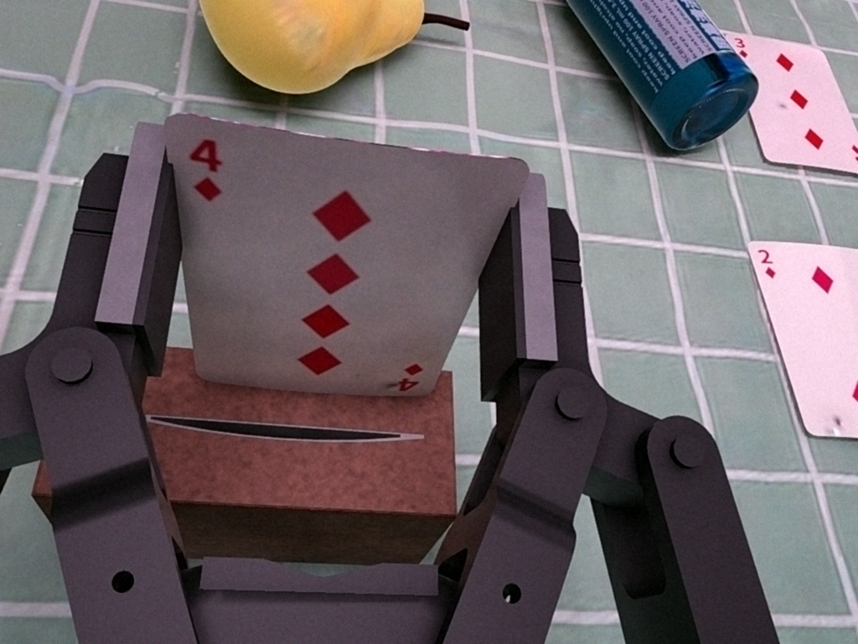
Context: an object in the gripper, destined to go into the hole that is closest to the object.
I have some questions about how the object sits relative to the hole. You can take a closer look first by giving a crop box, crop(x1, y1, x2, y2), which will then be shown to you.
crop(60, 100, 530, 570)
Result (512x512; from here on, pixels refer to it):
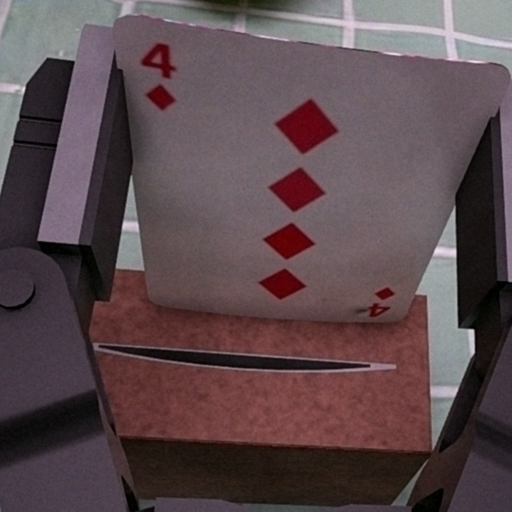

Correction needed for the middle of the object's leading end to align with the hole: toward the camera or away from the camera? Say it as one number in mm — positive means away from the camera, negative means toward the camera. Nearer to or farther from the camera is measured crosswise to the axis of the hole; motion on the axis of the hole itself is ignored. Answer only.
-12.0

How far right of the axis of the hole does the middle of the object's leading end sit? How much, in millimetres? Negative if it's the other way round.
+7.2

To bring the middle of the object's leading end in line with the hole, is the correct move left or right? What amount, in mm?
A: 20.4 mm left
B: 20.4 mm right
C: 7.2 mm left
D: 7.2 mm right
C

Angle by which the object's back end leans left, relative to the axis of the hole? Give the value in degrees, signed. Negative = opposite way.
+1
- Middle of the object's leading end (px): (278, 315)
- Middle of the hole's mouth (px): (237, 361)
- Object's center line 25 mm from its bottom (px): (287, 260)
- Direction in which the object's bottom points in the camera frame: [-0.19, 0.51, 0.84]
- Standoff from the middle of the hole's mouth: 0.5 mm
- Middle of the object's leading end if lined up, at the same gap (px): (238, 360)
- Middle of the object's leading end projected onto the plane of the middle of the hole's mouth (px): (278, 316)
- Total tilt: 1°
